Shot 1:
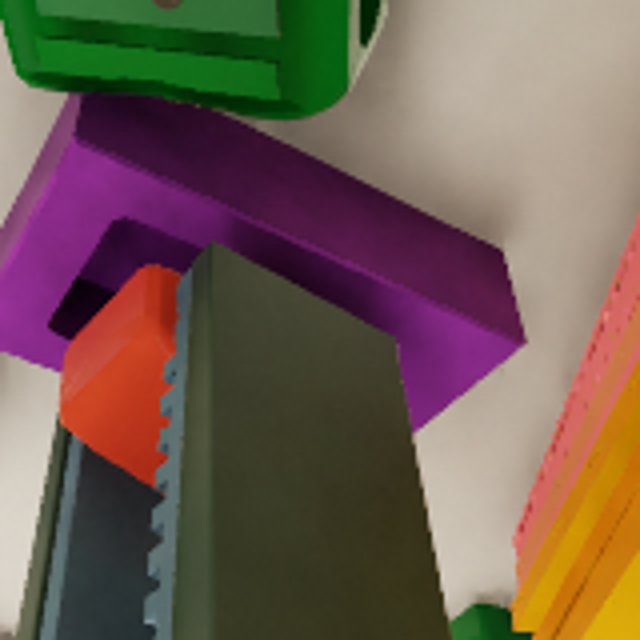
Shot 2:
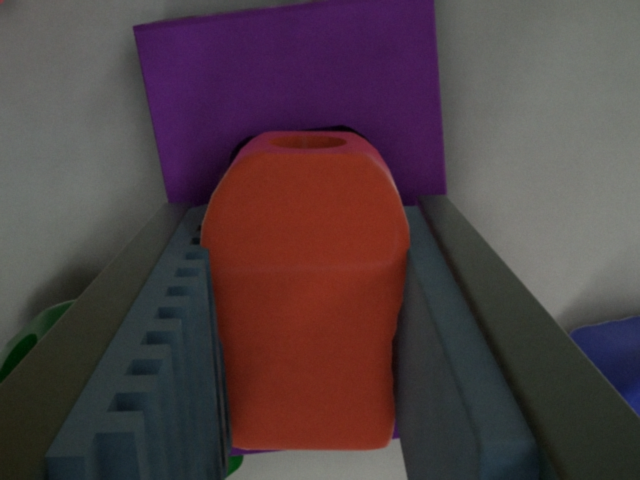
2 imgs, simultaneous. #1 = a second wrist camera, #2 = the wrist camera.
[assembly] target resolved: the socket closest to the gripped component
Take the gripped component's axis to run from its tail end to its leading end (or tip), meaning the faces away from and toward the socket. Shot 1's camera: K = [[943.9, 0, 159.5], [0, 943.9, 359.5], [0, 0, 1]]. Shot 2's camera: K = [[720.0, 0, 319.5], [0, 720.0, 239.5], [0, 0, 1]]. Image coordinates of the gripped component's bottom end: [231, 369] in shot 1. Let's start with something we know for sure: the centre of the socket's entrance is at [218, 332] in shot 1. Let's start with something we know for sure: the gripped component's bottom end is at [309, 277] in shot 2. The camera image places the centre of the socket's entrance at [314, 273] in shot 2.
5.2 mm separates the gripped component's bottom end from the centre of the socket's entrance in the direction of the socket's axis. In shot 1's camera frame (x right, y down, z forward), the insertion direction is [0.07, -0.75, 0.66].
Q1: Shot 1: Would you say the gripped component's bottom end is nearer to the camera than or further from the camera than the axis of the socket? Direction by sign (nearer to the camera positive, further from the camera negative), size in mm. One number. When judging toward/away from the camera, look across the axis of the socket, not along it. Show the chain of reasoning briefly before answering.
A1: Shot 1: leading end at [231, 369], socket at [218, 332]
Shot 2: leading end at [309, 277], socket at [314, 273]
Let g be the gap along the axis, d the offset away from shot 1's camera, and s the offset to the right in shot 1
s ≈ 1.7 mm
In shot 1 it looks 4.1 mm out along the axis: 0.73 g + 0.69 d - 0.01 s = 4.1
In shot 2 it looks 0.5 mm out along the axis: 0.38 g - 0.56 d - 0.74 s = 0.5
Solving: g = 5.2 mm, d = 0.4 mm
Answer: -0.4
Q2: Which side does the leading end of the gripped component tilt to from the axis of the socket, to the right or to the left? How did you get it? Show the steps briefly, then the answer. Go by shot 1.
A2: Leading end at [231, 369]
10 mm back along its center line: [233, 439]
If it were straight, that would be at [230, 438]
The difference has a component of 3.1 px to the right
At about 9.29 px/mm, that's 3.1 / 9.29 = 0.3 mm
Its tail end leans asin(0.3 / 10) = 2° that way, so its leading end points to the left
Answer: left
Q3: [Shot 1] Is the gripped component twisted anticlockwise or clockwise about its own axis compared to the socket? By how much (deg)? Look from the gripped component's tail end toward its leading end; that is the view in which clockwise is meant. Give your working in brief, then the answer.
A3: Across its leading end, its midline runs from [104, 306] to [343, 423]
Matched to the socket, that would run from [94, 318] to [355, 414]
So it's rolled about 7° clockwise
Answer: clockwise, 7°
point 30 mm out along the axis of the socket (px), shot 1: [210, 556]
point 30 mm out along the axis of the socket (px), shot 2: [311, 405]
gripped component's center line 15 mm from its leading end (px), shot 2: [305, 331]
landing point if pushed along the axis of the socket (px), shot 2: [309, 261]
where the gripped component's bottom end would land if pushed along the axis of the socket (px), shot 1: [232, 335]
